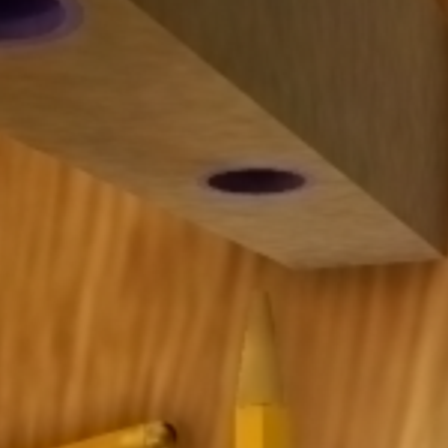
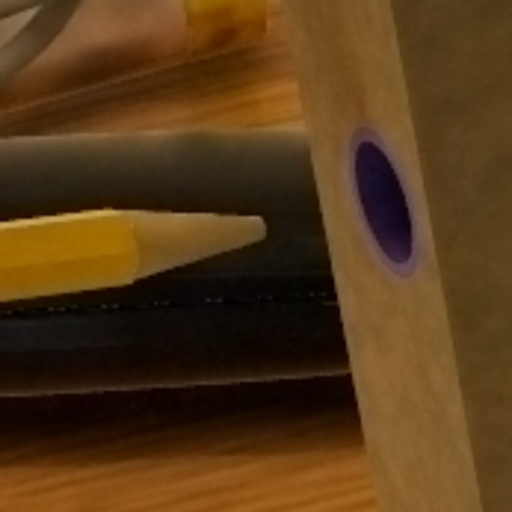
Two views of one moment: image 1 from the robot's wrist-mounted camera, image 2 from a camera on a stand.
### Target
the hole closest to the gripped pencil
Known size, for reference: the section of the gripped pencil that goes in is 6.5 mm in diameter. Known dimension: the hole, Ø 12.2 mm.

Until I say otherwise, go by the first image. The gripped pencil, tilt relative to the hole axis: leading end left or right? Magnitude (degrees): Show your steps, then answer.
Leading end at (260, 292)
10 mm back along its center line: (261, 374)
If it were straight, that would be at (262, 377)
The difference has a component of 0.9 px left
At about 7.91 px/mm, that's 0.9 / 7.91 = 0.1 mm
Its rear end leans asin(0.1 / 10) = 1° that way, so its leading end points right
Final answer: 1° right

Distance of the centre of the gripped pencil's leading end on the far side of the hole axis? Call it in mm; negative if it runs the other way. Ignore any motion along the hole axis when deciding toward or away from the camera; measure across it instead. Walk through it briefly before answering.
The first image: leading end at (260, 292), hole at (256, 182)
The second image: leading end at (261, 228), hole at (383, 202)
Let g be the gap along the axis, d the offset away from the first image's camera, and s the offset to the right in the first image
s ≈ 0.2 mm
In the first image it looks 12.2 mm out along the axis: 0.98 g + 0.22 d = 12.2
In the second image it looks -1.2 mm across the axis (down is positive): 0.75 d + 0.67 s = -1.2
Solving: g = 12.8 mm, d = -1.8 mm
Final answer: -1.8

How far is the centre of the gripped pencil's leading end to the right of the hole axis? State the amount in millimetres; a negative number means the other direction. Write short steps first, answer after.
Leading end at (260, 292), hole at (256, 182)
Gap along the axis ≈ 12.9 mm
Pushed straight in, it lands at (258, 178)
Its miss has a component of 1.5 px right
Scale that way ≈ 8.16 px/mm
Offset = 1.5 / 8.16 = 0.2 mm
Final answer: 0.2

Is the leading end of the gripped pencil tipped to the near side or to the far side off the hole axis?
Far side
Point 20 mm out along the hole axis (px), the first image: (260, 355)
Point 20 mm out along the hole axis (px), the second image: (193, 264)
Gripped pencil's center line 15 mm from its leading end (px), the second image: (117, 246)
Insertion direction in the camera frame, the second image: [0.89, -0.31, 0.33]
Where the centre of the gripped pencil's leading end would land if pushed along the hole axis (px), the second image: (384, 188)
